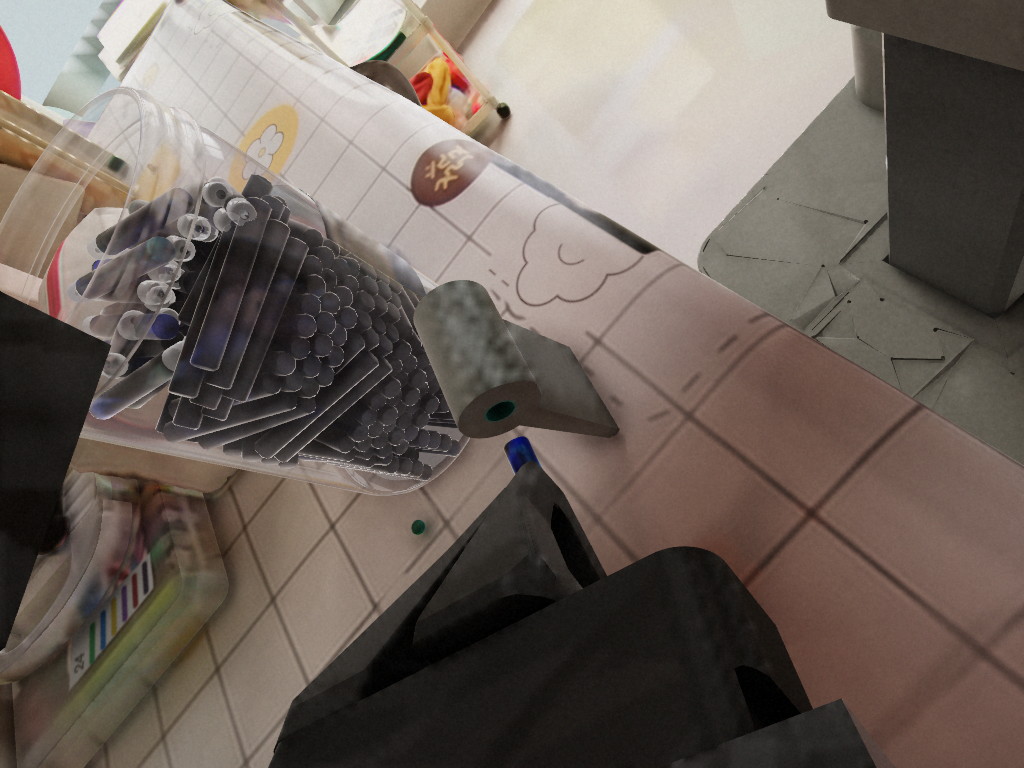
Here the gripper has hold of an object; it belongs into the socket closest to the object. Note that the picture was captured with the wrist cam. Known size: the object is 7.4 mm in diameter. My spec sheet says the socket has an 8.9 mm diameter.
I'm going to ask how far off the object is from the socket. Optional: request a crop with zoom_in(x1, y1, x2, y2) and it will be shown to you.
zoom_in(440, 360, 560, 480)
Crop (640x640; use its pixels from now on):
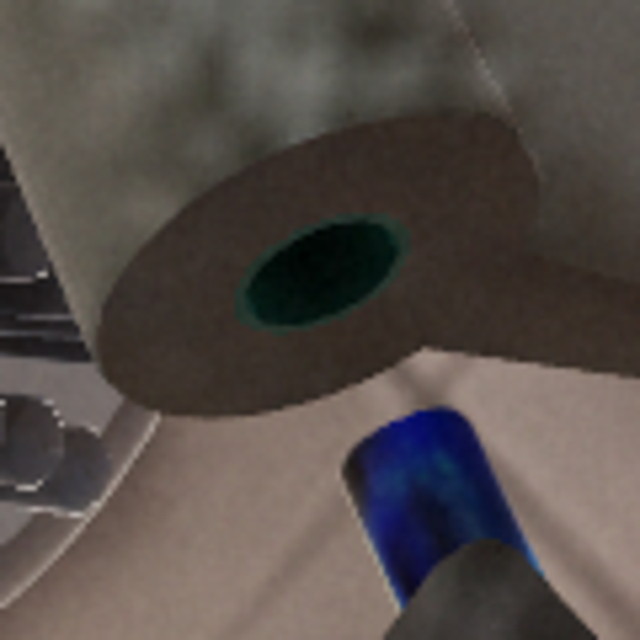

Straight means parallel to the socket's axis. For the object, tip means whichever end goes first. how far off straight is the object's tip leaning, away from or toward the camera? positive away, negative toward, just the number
-9°

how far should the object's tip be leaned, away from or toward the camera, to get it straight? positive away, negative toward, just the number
+9°

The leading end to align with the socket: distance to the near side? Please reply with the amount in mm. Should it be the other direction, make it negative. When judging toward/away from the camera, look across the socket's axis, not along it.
-2.0

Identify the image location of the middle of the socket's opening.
(322, 274)

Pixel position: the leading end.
(399, 437)

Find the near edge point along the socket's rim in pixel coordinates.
(303, 235)

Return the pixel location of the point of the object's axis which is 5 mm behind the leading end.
(438, 522)

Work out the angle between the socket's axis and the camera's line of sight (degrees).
59

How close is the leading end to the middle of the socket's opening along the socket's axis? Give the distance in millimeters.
12.1 mm

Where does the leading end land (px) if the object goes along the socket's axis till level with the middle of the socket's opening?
(313, 258)
